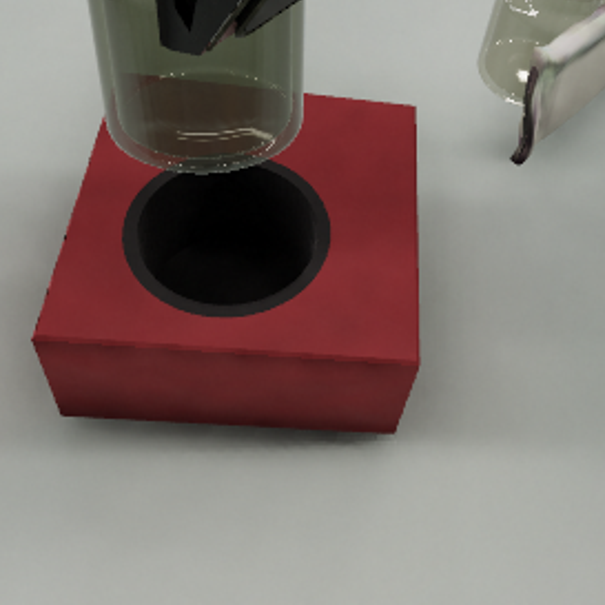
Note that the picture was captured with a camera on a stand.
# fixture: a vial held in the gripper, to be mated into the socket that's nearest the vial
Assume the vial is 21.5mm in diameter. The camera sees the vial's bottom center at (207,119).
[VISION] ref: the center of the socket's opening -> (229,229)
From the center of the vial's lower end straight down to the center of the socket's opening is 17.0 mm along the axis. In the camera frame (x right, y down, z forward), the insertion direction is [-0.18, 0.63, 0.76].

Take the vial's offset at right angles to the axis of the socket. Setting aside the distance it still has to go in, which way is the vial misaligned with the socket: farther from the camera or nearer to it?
Farther

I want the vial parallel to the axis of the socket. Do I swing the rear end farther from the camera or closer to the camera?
closer

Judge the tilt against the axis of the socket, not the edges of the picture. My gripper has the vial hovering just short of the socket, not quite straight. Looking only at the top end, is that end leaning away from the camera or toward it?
Away from the camera.

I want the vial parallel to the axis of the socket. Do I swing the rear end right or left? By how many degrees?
right, 1 degree

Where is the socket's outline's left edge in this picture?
(136,232)

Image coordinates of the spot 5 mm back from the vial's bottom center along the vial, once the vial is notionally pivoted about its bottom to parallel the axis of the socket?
(206,87)

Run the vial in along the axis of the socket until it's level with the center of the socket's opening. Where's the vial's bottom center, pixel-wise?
(210,209)
